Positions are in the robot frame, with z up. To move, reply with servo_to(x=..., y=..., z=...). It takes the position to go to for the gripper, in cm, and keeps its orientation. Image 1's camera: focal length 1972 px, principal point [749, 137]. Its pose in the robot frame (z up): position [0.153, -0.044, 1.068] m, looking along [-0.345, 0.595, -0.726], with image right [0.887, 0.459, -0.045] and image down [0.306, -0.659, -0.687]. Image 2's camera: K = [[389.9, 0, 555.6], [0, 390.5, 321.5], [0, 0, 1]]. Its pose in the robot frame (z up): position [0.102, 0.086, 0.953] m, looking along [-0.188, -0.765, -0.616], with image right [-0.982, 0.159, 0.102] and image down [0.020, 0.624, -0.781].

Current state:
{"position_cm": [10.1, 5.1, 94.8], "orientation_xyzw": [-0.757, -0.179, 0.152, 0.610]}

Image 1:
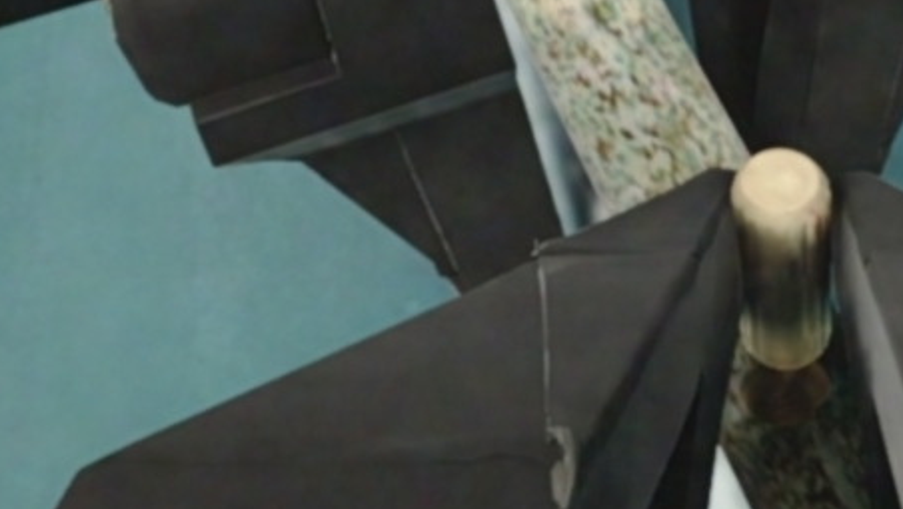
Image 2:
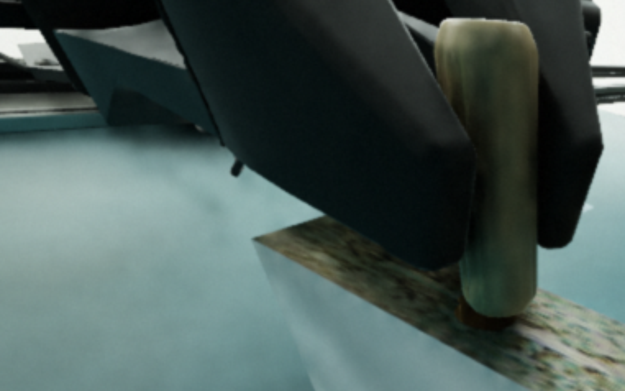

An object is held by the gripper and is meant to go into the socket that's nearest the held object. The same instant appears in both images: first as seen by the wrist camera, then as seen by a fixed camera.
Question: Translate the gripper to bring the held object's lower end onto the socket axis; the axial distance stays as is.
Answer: servo_to(x=10.2, y=4.8, z=94.8)
